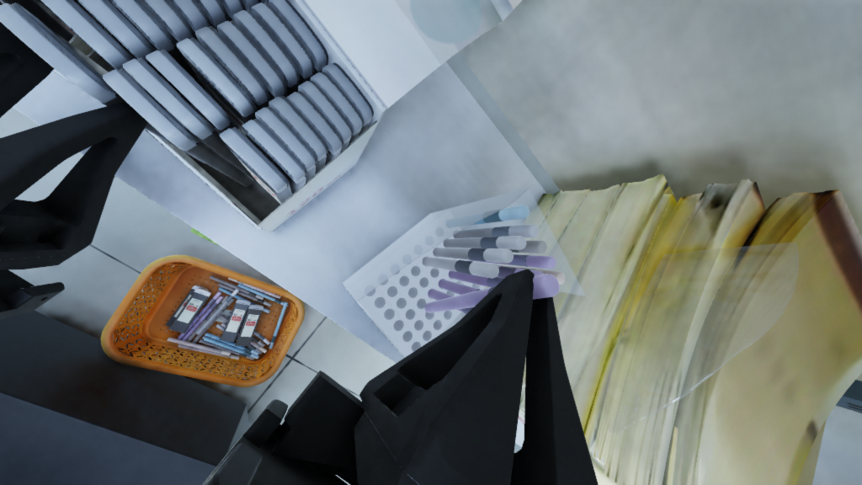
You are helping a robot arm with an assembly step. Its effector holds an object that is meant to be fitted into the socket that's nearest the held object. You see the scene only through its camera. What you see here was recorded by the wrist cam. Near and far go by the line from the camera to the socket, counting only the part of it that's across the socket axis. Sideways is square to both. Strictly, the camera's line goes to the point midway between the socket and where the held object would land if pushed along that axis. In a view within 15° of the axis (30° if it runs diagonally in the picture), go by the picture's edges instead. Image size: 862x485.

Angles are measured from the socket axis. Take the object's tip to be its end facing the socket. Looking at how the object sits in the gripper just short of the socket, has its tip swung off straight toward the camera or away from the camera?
Its tip has swung 12° away from the camera.
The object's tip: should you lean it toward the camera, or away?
toward
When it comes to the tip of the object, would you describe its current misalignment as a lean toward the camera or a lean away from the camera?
Away
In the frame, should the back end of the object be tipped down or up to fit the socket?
down
